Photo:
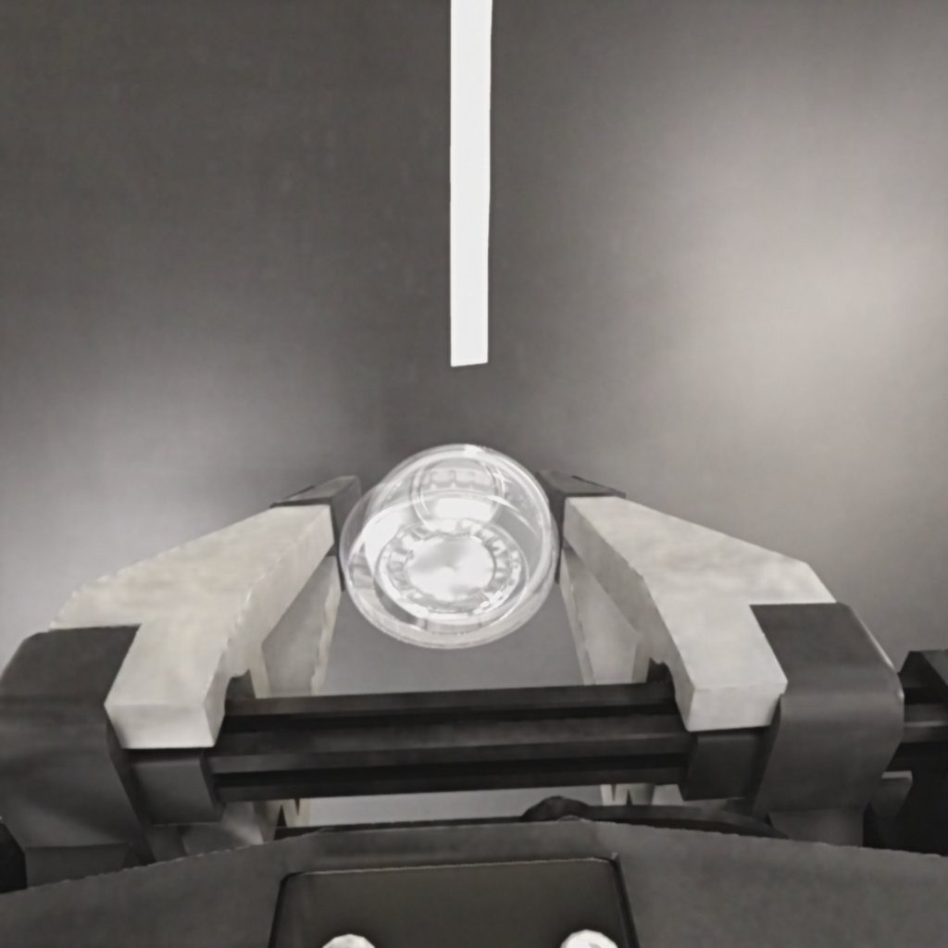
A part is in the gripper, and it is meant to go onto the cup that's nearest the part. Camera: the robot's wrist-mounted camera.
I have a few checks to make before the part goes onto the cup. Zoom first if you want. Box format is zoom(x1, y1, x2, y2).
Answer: zoom(280, 350, 620, 690)
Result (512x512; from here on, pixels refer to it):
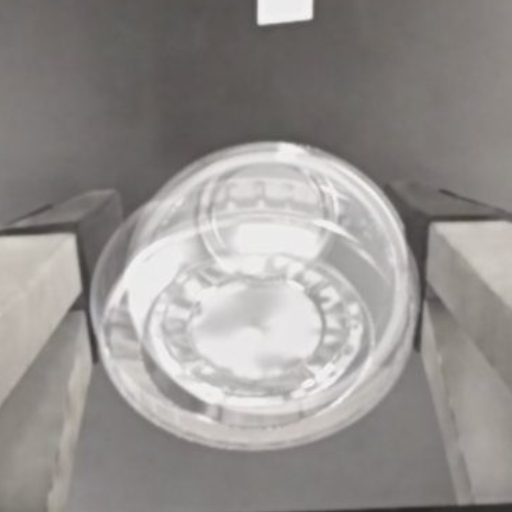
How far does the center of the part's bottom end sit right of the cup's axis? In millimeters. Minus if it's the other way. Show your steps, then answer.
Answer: Leading end at (256, 307), cup at (270, 286)
Gap along the axis ≈ 6.9 mm
Pushed straight on, it lands at (256, 289)
Its miss has a component of 13.8 px left
Scale that way ≈ 6.67 px/mm
Offset = 13.8 / 6.67 = 2.1 mm
=> -2.1
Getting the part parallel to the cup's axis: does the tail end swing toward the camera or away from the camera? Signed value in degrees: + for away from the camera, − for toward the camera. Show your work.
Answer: Leading end at (256, 307)
10 mm back along its center line: (257, 355)
If it were straight, that would be at (256, 337)
The difference has a component of 19.6 px away from the camera
At about 6.82 px/mm, that's 19.6 / 6.82 = 2.9 mm
Its tail end leans asin(2.9 / 10) = 17° that way, so its leading end points toward the camera
=> -17
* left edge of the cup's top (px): (122, 288)
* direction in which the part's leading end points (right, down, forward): [-0.05, -0.54, 0.84]
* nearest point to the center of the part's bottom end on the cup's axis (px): (270, 304)
